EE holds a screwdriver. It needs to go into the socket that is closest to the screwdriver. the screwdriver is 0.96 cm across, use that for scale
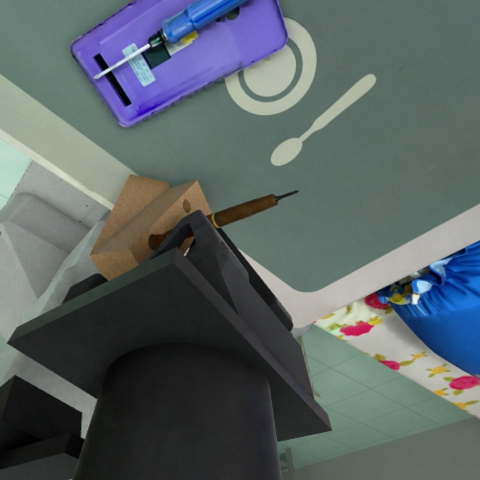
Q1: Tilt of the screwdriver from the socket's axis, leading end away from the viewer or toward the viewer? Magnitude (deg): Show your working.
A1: If it were straight, the screwdriver would be seen about 50° from end-on
It's seen about 49° from end-on
Its rear end leans 50 - 49 = 1° toward the viewer, so its leading end points away from the viewer
So: Away, 1 degree

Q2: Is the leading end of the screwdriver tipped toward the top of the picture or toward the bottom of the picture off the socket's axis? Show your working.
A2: Leading end at (158,241)
50 mm back along its center line: (220,219)
If it were straight, that would be at (223,229)
The difference has a component of 10.7 px toward the top of the picture
At about 1.71 px/mm, that's 10.7 / 1.71 = 6.3 mm
Its rear end leans asin(6.3 / 50) = 7° that way, so its leading end points toward the bottom of the picture
So: Down
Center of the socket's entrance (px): (153,242)
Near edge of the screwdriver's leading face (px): (153,242)
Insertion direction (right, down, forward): [-0.84, 0.19, 0.51]
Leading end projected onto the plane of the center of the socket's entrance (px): (155,241)
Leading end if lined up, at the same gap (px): (156,241)
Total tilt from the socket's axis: 7 degrees
